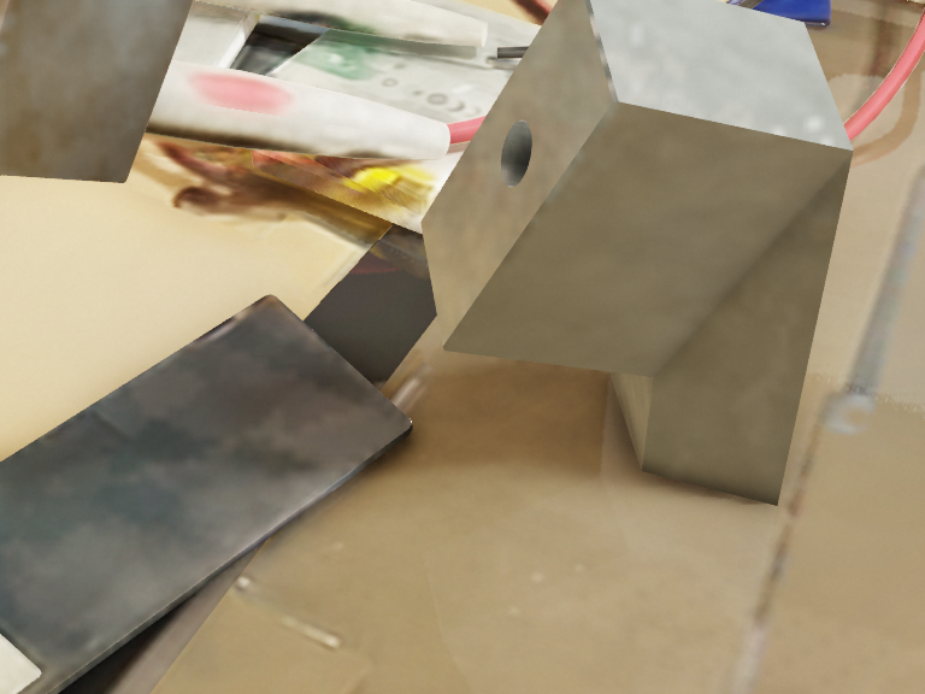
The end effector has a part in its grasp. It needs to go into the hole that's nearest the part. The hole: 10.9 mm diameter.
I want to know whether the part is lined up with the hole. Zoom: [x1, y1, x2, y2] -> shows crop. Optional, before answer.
[200, 20, 550, 370]
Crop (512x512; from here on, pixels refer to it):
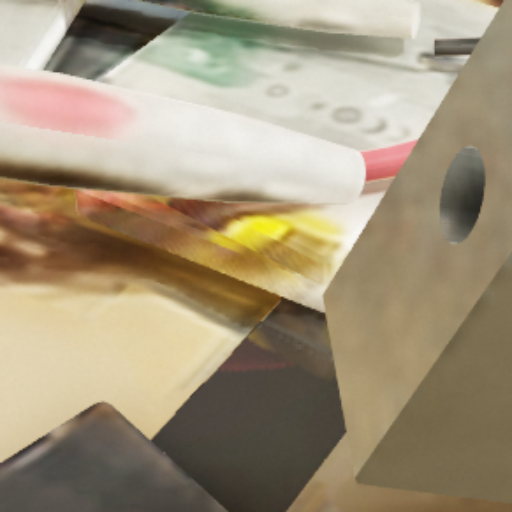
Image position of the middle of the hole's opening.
(461, 195)
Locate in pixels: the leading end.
(349, 176)
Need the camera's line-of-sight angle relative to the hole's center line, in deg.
64.6
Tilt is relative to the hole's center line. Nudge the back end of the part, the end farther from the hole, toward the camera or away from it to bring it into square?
Away from it
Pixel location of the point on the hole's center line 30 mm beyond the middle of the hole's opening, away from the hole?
(209, 147)
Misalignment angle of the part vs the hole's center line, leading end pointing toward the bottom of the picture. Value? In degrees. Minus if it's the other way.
-1.3
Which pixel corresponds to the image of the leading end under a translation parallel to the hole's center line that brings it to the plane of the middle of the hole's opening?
(462, 198)
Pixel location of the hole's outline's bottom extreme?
(452, 244)
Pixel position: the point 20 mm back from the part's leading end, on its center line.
(191, 151)
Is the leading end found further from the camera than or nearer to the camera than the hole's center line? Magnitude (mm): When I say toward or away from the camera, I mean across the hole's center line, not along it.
0 mm
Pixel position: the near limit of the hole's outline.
(483, 199)
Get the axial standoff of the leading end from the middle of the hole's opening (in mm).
14
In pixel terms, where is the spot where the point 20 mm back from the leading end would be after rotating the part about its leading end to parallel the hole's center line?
(176, 144)
